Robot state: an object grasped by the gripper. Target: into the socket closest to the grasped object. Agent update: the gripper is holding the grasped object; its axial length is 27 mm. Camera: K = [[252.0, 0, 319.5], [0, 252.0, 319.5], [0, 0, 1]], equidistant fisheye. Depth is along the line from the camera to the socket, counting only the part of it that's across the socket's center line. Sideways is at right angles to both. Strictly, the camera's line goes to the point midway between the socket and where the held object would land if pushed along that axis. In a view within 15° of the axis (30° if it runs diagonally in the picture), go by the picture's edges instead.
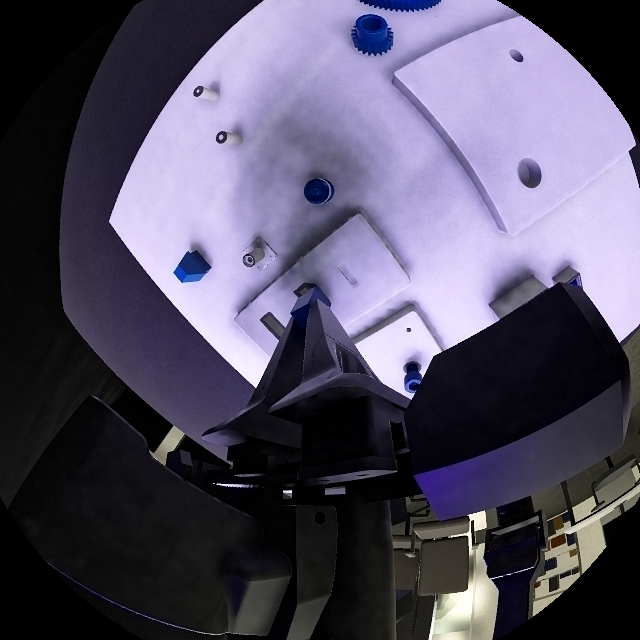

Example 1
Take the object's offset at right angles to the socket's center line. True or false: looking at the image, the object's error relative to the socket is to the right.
True
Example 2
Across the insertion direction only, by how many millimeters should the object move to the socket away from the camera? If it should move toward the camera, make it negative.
+4 mm
